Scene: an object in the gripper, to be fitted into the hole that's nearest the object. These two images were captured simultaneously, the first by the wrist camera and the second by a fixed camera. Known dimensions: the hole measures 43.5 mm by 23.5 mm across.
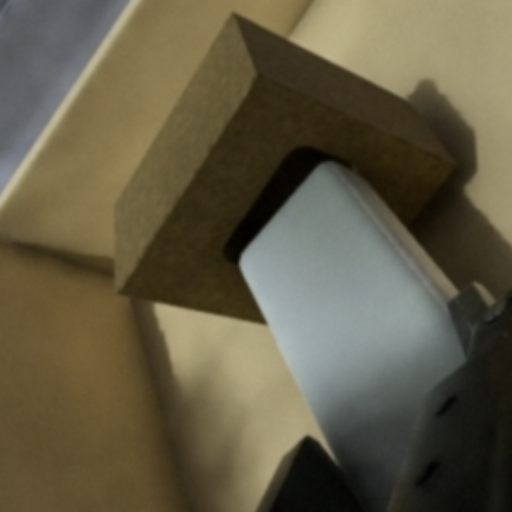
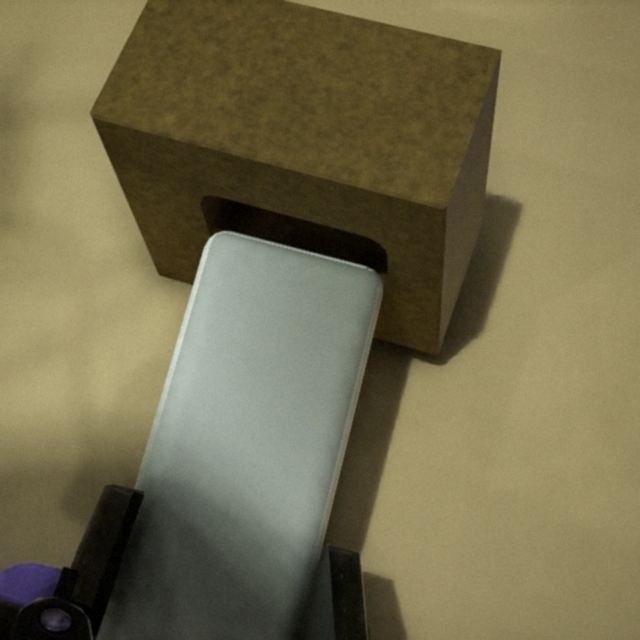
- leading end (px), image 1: (299, 216)
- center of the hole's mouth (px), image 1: (290, 213)
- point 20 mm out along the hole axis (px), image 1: (307, 262)
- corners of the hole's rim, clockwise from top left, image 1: (296, 140), (364, 168), (284, 276), (214, 258)
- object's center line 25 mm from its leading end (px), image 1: (338, 276)
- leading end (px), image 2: (297, 257)
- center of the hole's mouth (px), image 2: (294, 242)
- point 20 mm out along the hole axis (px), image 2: (262, 320)
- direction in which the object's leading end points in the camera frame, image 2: [0.24, -0.93, 0.26]
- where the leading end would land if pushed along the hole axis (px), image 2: (301, 247)
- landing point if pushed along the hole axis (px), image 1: (297, 210)

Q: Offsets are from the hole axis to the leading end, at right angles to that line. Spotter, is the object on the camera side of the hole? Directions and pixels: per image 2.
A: No

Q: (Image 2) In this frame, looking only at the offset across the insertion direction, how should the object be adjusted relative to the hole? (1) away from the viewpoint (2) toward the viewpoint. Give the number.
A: 2

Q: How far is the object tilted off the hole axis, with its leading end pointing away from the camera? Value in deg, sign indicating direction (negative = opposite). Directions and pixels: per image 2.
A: -7

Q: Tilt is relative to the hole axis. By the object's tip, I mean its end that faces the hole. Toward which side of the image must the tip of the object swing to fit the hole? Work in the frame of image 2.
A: Right

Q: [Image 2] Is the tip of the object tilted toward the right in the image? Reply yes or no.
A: no

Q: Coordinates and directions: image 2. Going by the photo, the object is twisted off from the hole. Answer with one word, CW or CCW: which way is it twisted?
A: CW

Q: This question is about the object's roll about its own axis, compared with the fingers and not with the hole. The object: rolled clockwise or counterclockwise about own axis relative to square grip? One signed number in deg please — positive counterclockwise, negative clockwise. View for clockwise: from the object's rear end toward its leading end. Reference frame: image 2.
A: 9
